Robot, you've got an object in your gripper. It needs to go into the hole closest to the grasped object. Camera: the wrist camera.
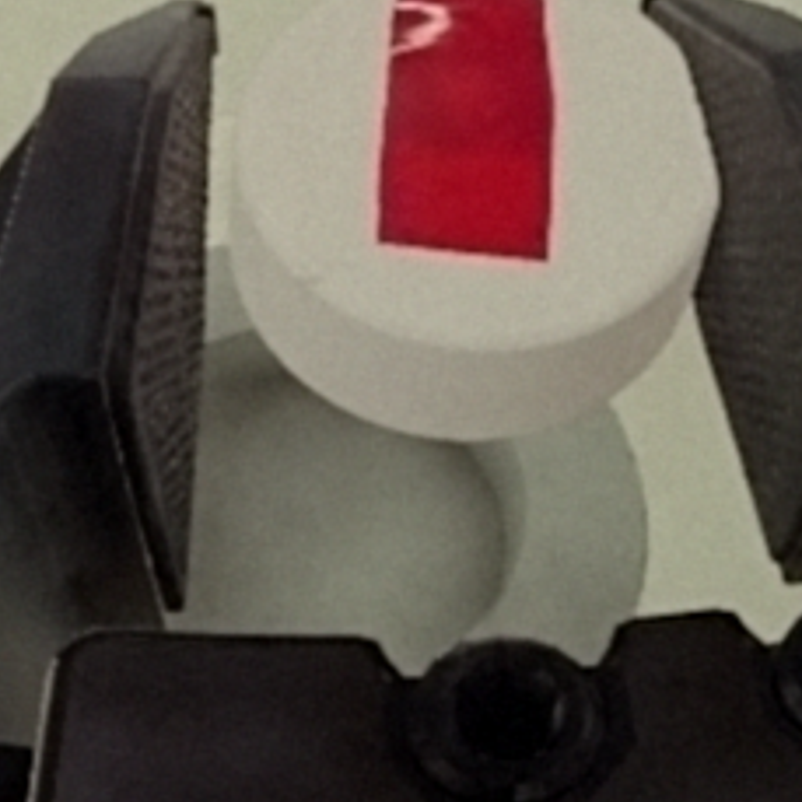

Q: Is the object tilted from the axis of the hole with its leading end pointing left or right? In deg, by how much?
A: 4° right
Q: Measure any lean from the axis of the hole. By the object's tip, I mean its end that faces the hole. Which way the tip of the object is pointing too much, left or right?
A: It points too much to the right.
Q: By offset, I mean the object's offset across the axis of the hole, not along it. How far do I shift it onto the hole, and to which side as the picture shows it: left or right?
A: 8.1 mm to the left
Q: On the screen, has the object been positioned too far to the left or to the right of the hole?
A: It has been positioned too far to the right.
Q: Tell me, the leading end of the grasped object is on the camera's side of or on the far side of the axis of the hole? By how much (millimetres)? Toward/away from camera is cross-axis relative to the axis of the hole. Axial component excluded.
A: 13.0 mm to the far side
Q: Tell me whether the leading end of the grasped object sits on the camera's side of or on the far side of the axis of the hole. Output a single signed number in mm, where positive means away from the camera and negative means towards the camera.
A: 13.0
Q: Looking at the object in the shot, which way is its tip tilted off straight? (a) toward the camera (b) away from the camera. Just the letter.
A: b
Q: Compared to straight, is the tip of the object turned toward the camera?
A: No
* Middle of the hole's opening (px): (316, 491)
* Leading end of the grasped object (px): (467, 225)
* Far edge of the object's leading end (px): (495, 51)
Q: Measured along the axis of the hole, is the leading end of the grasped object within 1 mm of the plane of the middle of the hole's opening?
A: No
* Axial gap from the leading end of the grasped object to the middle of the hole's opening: 28.8 mm
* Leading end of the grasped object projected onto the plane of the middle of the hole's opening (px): (420, 400)
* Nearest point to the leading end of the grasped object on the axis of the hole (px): (344, 325)
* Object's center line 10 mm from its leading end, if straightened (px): (487, 145)
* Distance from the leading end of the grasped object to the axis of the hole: 15.3 mm
